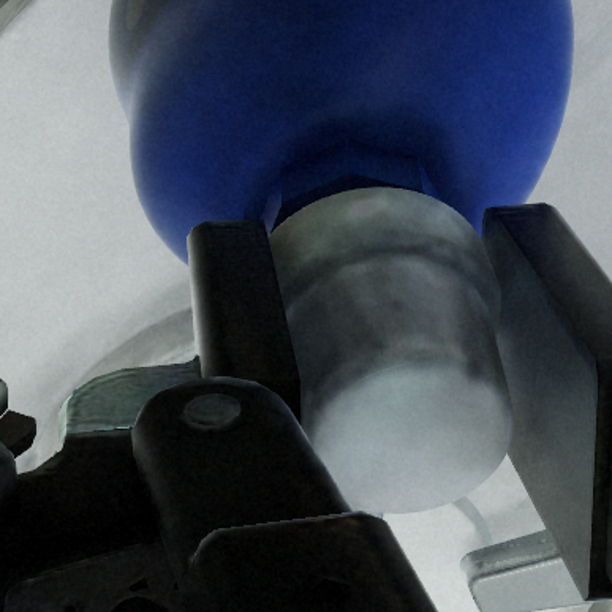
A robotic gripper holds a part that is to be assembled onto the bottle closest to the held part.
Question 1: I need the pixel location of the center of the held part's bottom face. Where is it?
(366, 286)

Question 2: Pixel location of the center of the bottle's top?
(356, 256)

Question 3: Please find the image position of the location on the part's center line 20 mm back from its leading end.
(404, 414)

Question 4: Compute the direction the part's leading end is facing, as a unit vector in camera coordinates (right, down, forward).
[-0.05, -0.53, 0.85]

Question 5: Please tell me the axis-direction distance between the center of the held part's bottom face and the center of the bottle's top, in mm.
3.3 mm

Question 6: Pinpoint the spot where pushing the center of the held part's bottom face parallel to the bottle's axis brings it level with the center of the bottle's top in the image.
(364, 267)

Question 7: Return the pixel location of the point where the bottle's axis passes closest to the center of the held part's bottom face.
(358, 275)

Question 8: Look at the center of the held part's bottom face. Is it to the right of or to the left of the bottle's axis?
right

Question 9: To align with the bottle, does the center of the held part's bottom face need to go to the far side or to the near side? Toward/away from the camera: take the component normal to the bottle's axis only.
near side

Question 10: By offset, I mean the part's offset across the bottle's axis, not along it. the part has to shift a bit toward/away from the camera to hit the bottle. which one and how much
toward, 1.5 mm

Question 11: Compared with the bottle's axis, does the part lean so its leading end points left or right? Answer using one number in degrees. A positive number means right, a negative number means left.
-6

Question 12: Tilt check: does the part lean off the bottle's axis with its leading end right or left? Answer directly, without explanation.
left
